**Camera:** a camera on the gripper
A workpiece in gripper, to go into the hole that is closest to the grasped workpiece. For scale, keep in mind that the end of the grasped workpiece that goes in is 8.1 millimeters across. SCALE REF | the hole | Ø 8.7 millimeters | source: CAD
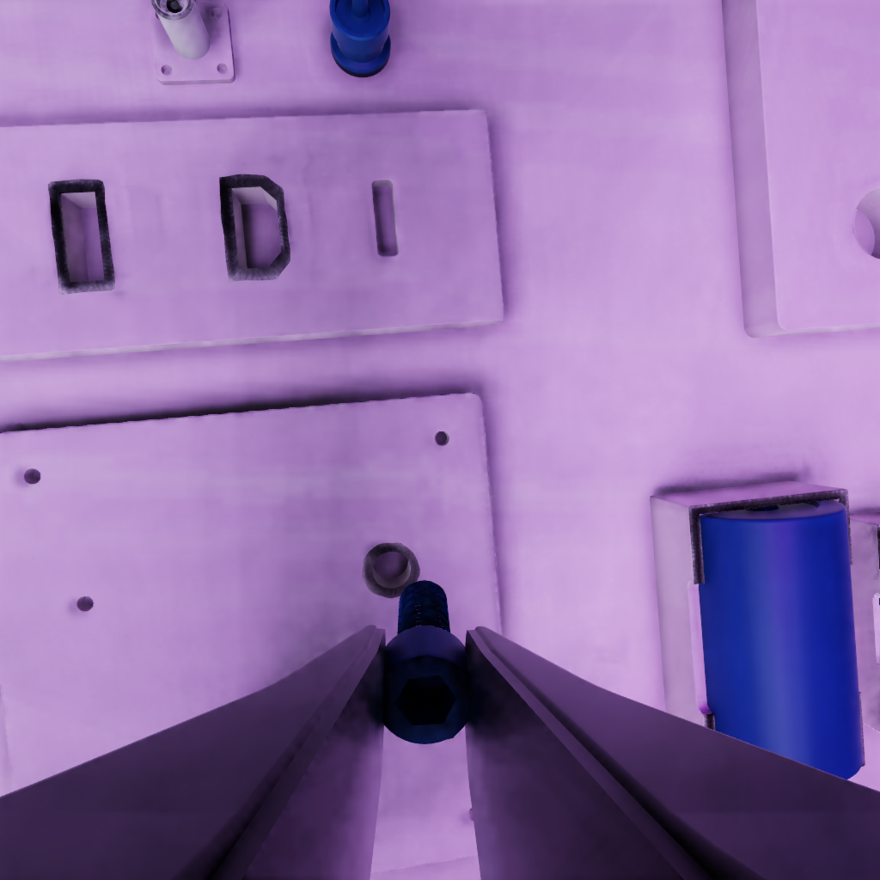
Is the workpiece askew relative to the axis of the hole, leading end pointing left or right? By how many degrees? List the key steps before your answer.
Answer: Leading end at (423,601)
20 mm back along its center line: (424,665)
If it were straight, that would be at (435,642)
The difference has a component of 10.8 px left
At about 7.2 px/mm, that's 10.8 / 7.2 = 1.5 mm
Its rear end leans asin(1.5 / 20) = 4° that way, so its leading end points right
Final answer: Right, 4 degrees

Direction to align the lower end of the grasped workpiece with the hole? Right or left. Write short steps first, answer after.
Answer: Leading end at (423,601), hole at (391,570)
Gap along the axis ≈ 40.4 mm
Pushed straight in, it lands at (408,552)
Its miss has a component of 16.2 px right
Scale that way ≈ 4.31 px/mm
Offset = 16.2 / 4.31 = 3.8 mm
Final answer: Left

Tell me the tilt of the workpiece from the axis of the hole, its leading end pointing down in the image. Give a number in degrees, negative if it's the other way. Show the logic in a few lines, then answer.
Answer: Leading end at (423,601)
20 mm back along its center line: (424,665)
If it were straight, that would be at (435,642)
The difference has a component of 23.6 px down in the image
At about 7.15 px/mm, that's 23.6 / 7.15 = 3.3 mm
Its rear end leans asin(3.3 / 20) = 9° that way, so its leading end points up in the image
Final answer: -9

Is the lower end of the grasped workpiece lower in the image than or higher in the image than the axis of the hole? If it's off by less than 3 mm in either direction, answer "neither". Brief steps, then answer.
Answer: Leading end at (423,601), hole at (391,570)
Gap along the axis ≈ 40.4 mm
Pushed straight in, it lands at (408,552)
Its miss has a component of 17.3 px up in the image
Scale that way ≈ 4.28 px/mm
Offset = 17.3 / 4.28 = 4.0 mm
Final answer: Higher
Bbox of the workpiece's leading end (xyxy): [399, 579, 447, 623]
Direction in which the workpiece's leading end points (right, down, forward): [-0.04, -0.19, 0.98]
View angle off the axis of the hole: 13 degrees
